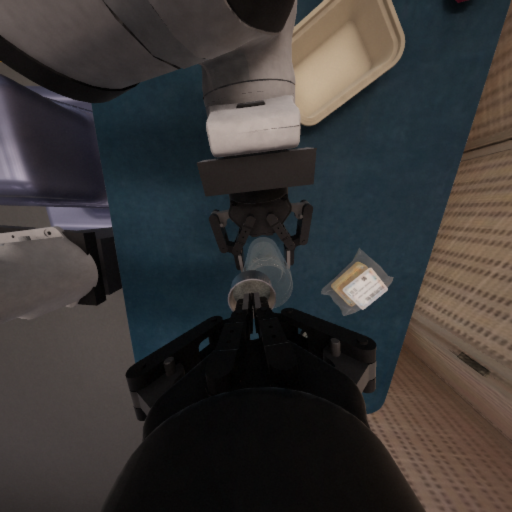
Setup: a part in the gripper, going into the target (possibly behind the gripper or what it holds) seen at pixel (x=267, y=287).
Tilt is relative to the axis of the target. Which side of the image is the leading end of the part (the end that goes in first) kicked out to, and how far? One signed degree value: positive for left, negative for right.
4°
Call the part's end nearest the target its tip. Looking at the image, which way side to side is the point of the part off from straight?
Left
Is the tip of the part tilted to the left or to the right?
The tip is tilted to the left.
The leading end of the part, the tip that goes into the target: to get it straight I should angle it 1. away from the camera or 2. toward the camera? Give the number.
1
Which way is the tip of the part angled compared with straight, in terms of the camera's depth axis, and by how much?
Toward the camera, 9°
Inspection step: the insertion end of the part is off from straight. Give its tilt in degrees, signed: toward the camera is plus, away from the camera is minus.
9°
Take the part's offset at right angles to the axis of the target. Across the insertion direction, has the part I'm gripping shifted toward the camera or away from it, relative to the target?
It has shifted toward the camera.
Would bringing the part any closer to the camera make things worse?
Yes
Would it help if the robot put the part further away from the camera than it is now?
Yes
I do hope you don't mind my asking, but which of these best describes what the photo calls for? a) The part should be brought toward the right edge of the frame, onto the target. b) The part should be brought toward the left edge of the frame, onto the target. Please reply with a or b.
a
